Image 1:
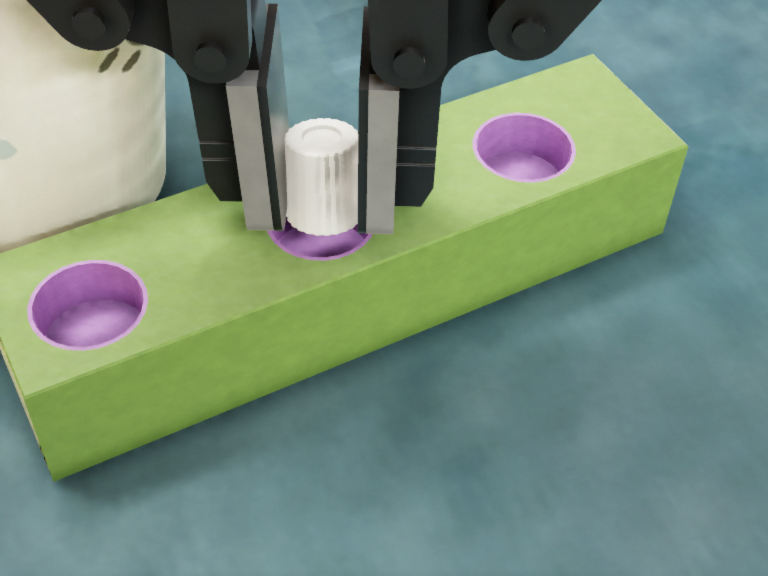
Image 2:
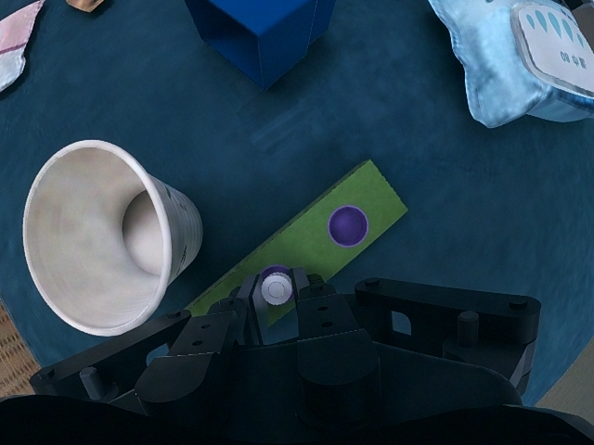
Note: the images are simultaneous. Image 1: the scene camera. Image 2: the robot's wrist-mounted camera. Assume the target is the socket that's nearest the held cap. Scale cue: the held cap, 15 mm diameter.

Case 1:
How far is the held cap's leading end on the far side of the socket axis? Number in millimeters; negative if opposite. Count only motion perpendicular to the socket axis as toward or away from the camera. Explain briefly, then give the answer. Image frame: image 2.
Image 2: leading end at [278, 286], socket at [277, 285]
Image 1: leading end at [324, 214], socket at [320, 219]
Let g be the gap along the axis, d the offset away from image 2's camera, and s the offset to the right in image 2
s ≈ 0.8 mm
In image 2 it looks 0.7 mm out along the axis: 0.27 g + 0.96 d - 0.01 s = 0.7
In image 1 it looks 0.9 mm out along the axis: 0.7 g - 0.69 d - 0.18 s = 0.9
Solving: g = 1.7 mm, d = 0.2 mm
So: 0.2
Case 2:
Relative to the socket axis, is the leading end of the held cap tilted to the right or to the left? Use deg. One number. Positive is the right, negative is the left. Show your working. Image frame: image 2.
Leading end at [278, 286]
10 mm back along its center line: [277, 288]
If it were straight, that would be at [278, 292]
The difference has a component of 1.3 px to the left
At about 2.09 px/mm, that's 1.3 / 2.09 = 0.6 mm
Its back end leans asin(0.6 / 10) = 3° that way, so its leading end points to the right
So: 3
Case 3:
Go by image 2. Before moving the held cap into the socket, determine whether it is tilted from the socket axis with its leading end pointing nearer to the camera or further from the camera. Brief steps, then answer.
If it were straight, the held cap would be seen about 16° from end-on
It's seen about 6° from end-on
Its back end leans 16 - 6 = 10° nearer to the camera, so its leading end points further from the camera
So: Further
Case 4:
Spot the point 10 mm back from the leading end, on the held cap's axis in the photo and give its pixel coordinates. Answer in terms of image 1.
[323, 171]
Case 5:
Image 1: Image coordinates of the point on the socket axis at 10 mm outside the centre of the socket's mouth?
[320, 183]
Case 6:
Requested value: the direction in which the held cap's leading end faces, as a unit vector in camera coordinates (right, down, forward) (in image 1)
[0.00, 0.79, 0.61]
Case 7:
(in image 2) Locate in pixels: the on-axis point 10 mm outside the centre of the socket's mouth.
[277, 290]
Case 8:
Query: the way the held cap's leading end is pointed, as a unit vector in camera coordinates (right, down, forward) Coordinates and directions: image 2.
[0.00, 0.14, 0.99]
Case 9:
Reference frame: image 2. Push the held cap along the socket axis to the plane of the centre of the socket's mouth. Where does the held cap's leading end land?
[278, 285]
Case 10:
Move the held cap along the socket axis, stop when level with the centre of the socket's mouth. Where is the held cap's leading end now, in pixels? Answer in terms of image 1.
[324, 221]
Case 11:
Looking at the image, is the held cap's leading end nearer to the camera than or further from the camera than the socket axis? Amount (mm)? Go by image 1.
0.4 mm nearer
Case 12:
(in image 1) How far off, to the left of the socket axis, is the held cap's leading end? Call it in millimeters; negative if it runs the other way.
-0.7
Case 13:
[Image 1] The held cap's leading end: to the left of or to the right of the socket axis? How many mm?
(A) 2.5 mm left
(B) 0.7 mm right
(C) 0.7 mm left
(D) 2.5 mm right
B
